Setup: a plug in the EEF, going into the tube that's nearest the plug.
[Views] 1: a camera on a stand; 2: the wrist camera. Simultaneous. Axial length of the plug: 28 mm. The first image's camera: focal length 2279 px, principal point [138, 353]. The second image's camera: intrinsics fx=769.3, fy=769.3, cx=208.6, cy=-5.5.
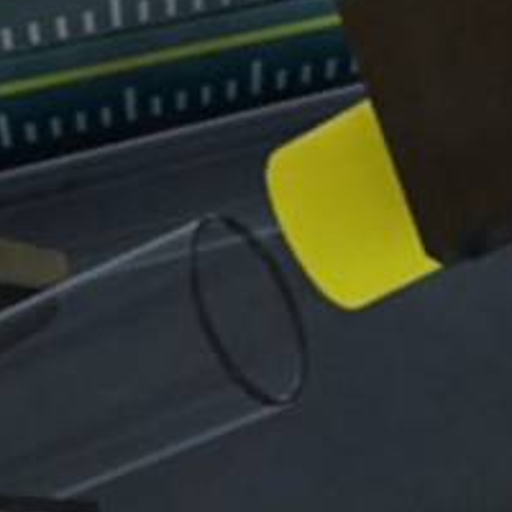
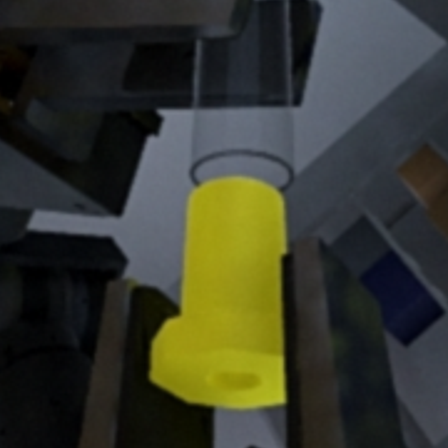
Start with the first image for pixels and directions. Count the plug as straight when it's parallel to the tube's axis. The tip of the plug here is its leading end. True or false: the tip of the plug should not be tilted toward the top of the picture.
False
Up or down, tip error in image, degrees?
Down 3.4°
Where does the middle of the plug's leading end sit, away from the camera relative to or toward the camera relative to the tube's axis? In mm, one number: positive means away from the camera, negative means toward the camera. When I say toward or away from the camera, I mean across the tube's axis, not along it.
+4
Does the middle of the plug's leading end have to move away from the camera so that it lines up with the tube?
no
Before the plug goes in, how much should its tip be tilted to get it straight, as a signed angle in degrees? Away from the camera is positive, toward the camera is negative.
+4.9°
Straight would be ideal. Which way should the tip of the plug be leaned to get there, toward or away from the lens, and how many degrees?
Away from the lens, 4.9°
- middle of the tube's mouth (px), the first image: [252, 309]
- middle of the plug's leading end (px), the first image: [313, 231]
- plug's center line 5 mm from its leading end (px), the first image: [360, 206]
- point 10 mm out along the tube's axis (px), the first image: [345, 268]
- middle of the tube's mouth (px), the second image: [242, 177]
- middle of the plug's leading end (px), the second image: [235, 201]
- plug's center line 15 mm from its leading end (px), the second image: [235, 288]
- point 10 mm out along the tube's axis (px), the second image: [241, 231]
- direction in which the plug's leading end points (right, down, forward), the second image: [0.03, -0.71, 0.70]
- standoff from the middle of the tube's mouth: 7 mm
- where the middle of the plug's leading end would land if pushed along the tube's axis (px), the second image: [236, 163]
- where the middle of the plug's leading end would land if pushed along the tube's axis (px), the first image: [249, 259]
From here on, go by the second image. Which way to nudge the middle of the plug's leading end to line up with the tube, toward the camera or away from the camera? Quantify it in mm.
6 mm away
